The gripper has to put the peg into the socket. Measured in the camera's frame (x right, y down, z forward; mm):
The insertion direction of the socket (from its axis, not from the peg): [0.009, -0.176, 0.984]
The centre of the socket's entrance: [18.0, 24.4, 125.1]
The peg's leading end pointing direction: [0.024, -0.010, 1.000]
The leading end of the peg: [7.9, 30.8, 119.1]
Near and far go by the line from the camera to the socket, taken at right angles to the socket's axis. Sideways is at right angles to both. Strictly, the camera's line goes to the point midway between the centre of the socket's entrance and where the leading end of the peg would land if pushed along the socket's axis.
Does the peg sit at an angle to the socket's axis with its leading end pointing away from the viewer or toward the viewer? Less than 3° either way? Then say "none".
away
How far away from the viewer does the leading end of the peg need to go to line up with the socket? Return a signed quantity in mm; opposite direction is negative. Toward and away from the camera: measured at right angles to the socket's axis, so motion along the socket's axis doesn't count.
-2.8
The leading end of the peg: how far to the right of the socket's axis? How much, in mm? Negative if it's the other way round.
-11.0
